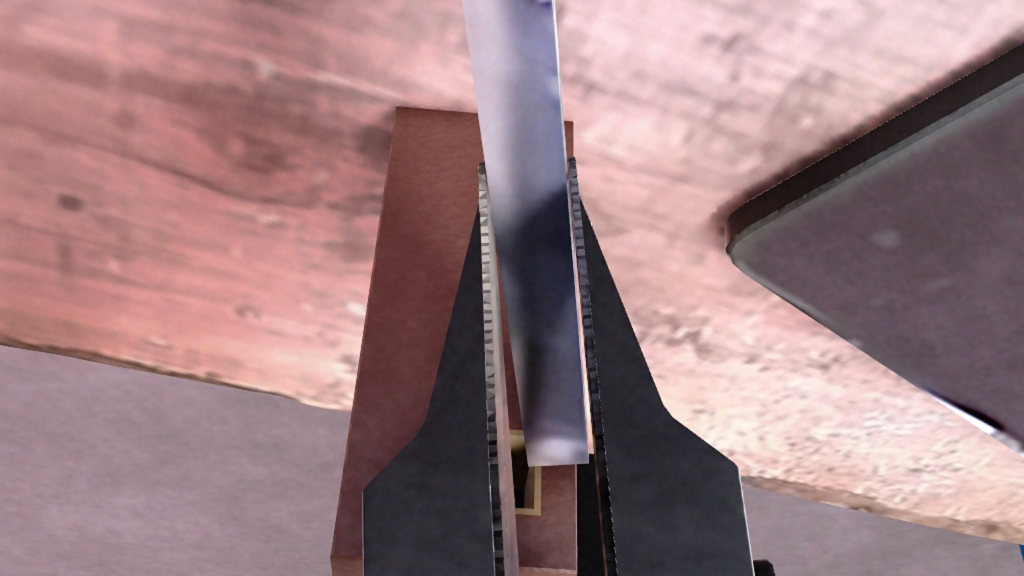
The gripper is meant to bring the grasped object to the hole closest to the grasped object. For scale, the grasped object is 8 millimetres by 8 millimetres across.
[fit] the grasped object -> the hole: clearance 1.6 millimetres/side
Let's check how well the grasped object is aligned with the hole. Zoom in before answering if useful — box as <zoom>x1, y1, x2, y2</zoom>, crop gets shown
<zoom>340, 196, 720, 576</zoom>
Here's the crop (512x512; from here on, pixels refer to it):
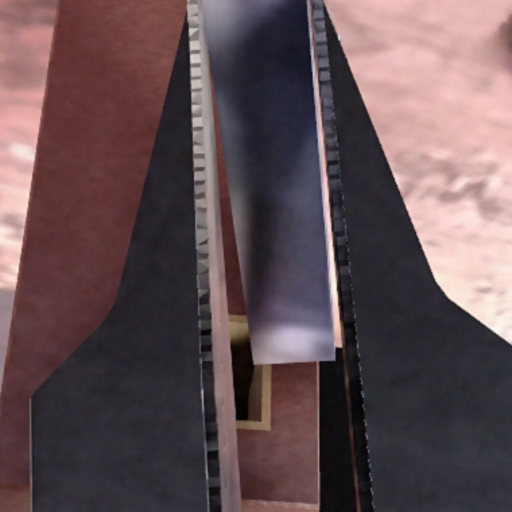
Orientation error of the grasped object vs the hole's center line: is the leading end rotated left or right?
Right
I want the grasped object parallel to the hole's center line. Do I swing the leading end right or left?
Left
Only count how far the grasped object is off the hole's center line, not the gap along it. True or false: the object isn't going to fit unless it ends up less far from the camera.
True
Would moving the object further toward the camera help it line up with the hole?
Yes
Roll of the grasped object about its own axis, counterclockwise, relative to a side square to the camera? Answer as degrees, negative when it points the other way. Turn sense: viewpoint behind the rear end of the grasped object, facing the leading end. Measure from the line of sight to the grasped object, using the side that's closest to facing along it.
-4
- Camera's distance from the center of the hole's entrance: 14.7 cm
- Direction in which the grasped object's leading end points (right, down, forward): [0.10, 0.74, 0.67]
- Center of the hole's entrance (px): (208, 368)
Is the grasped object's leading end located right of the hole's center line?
Yes
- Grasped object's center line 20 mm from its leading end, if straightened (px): (321, 218)
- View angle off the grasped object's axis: 40°
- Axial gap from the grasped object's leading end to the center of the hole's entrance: 8 mm
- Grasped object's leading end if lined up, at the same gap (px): (214, 331)
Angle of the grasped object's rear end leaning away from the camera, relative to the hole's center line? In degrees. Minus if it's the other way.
8
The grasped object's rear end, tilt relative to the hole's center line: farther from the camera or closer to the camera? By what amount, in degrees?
8° farther
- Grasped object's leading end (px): (294, 330)
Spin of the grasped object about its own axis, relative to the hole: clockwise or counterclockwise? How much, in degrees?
1° counterclockwise
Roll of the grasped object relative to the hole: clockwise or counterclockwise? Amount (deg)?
1° counterclockwise
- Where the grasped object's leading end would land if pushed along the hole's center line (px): (284, 367)
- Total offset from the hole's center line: 8 mm
